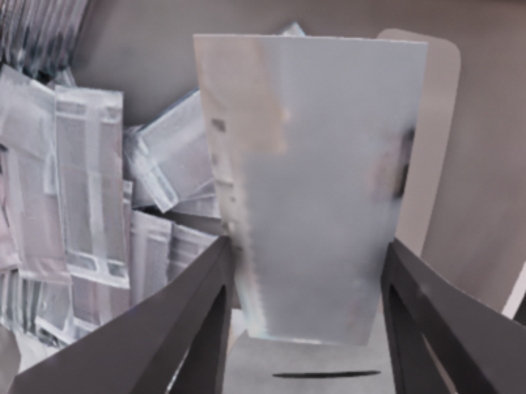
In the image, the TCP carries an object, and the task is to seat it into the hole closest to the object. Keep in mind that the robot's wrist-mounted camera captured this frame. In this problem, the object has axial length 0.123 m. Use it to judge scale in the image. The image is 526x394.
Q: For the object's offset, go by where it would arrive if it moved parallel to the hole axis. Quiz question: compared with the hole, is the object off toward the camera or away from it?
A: Away from it
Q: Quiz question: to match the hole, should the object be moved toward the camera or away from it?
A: Toward it
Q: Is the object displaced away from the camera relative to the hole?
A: Yes
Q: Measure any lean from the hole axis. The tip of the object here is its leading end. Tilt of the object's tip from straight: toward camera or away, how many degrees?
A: Away, 6°
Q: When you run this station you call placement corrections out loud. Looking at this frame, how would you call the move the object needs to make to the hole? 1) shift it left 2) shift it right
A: 2
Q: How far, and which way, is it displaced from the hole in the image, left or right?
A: 8.8 mm left
